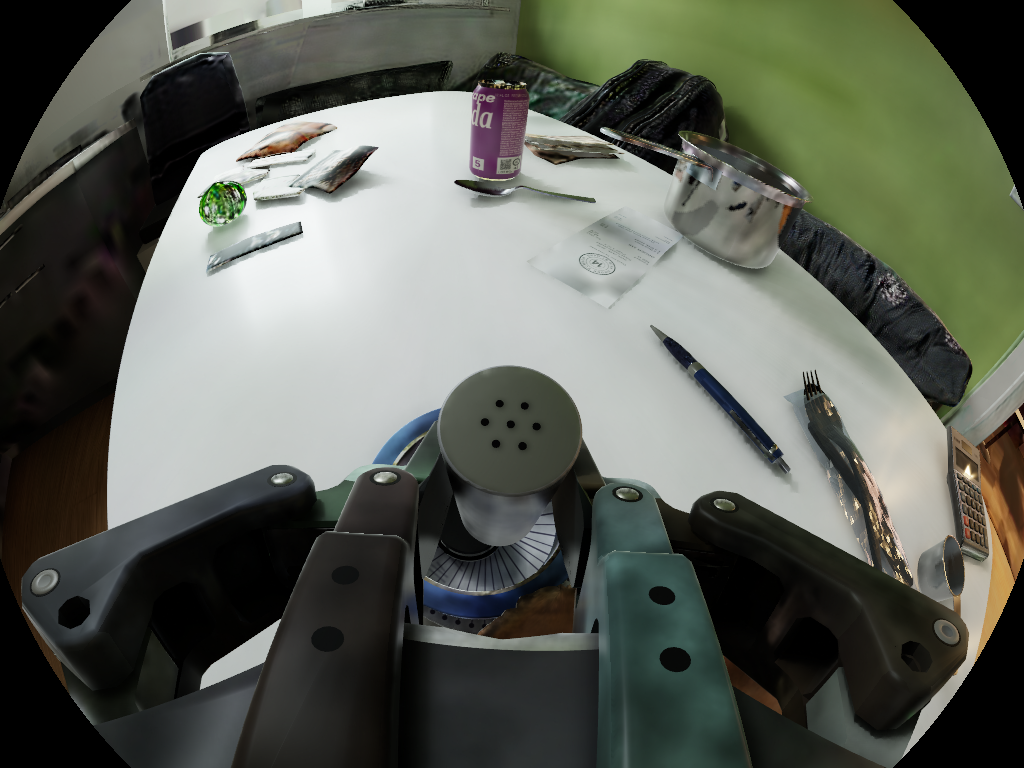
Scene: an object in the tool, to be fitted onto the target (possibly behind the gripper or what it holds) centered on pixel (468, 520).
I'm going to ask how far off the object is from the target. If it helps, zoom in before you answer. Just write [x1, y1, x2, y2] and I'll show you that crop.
[320, 290, 610, 580]
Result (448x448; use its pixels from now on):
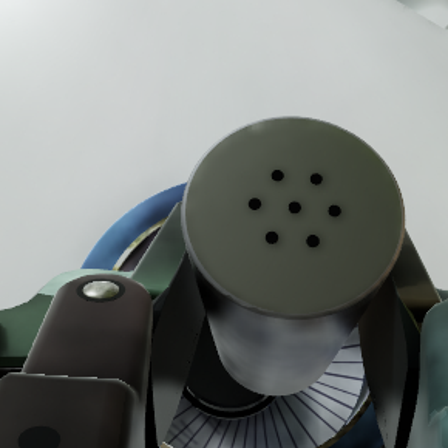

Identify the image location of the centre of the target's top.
(230, 356)

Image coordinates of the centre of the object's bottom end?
(276, 337)

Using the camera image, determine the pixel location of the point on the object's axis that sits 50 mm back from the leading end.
(285, 275)

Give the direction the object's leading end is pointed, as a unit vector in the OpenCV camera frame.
[-0.07, 0.53, 0.84]

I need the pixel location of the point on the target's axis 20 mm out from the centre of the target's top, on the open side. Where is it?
(228, 334)

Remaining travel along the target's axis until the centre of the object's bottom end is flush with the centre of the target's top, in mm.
13 mm

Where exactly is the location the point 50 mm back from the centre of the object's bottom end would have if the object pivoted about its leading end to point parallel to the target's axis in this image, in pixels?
(291, 254)

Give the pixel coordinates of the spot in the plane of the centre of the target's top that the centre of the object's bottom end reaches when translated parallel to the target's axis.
(273, 350)

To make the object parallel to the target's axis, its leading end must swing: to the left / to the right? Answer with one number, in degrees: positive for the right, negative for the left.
-1

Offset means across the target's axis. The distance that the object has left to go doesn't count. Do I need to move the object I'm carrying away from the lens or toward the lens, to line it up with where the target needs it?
I need to move it toward the lens.

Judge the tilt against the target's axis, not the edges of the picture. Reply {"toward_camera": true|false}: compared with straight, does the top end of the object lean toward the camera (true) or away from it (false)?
{"toward_camera": true}

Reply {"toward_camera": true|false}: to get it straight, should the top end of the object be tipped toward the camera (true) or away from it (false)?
{"toward_camera": false}
